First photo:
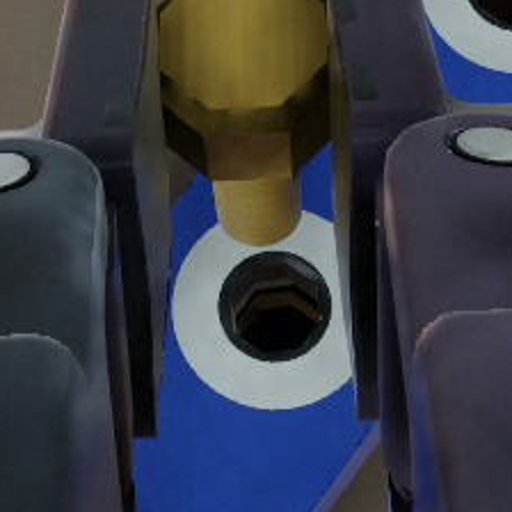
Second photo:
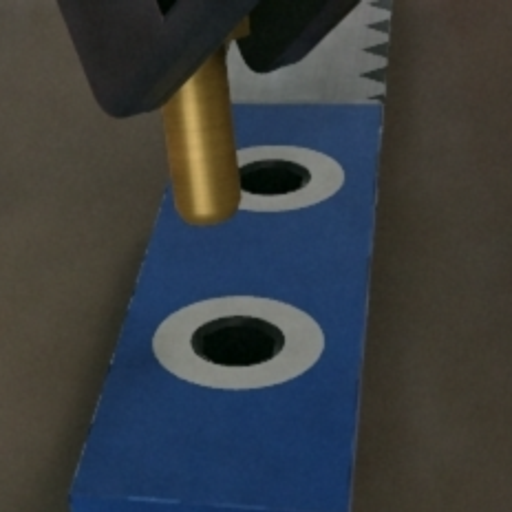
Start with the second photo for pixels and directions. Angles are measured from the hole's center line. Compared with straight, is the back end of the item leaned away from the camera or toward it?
Away from the camera
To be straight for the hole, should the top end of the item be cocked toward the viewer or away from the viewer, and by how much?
Toward the viewer, 11°
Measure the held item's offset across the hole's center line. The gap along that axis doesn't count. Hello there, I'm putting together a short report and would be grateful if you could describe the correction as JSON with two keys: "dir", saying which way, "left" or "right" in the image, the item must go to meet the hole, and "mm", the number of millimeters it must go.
{"dir": "right", "mm": 3.2}
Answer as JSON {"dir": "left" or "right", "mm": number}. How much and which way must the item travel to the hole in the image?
{"dir": "right", "mm": 3.2}
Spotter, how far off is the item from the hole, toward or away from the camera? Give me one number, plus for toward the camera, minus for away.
-4.1 mm
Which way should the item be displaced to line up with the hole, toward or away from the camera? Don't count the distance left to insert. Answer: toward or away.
toward
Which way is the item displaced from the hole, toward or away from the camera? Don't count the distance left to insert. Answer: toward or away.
away
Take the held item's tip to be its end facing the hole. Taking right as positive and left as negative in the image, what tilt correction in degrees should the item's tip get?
-6°
